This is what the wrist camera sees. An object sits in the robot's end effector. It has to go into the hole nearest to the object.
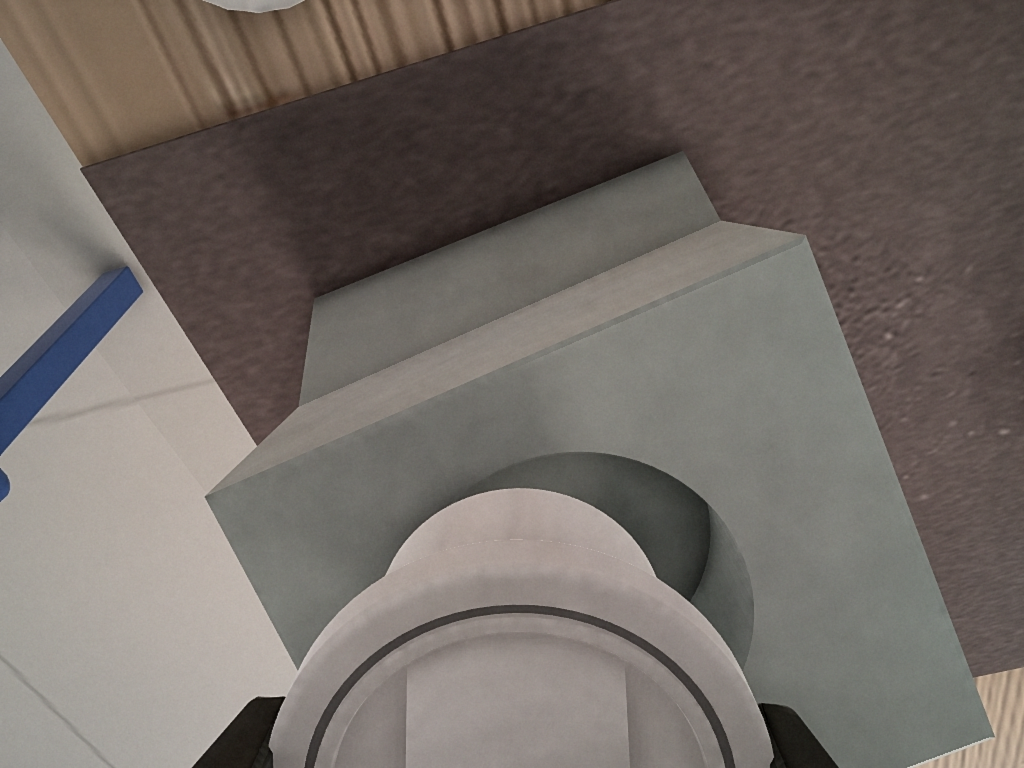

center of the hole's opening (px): [578, 620]
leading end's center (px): [520, 624]
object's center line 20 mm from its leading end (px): [520, 703]
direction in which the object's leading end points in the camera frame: [0.01, -0.21, 0.98]
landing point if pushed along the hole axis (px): [521, 573]
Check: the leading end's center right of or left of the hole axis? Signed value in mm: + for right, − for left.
-8
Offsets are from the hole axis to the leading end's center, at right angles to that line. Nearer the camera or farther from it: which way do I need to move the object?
Farther from it.
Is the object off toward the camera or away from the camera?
toward the camera
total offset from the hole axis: 12 mm
